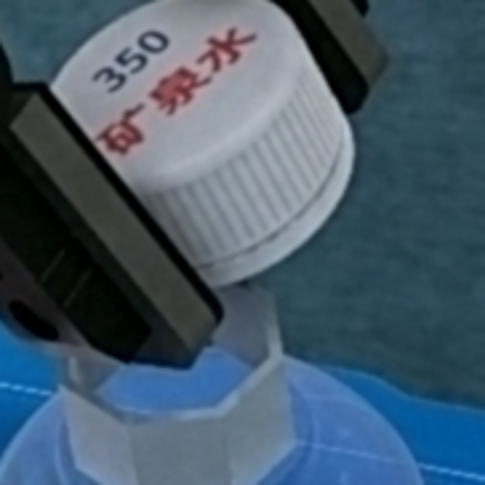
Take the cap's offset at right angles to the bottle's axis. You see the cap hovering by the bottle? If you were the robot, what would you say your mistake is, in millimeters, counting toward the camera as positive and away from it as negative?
-12 mm
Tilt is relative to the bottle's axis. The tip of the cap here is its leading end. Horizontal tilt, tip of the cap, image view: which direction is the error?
Right
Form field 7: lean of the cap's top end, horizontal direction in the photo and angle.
Left, 16°
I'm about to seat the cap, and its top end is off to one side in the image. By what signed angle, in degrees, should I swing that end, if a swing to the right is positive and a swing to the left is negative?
16°
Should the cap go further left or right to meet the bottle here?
left
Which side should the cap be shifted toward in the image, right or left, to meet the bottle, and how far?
Left, 9 mm
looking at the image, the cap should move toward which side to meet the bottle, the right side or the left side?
the left side
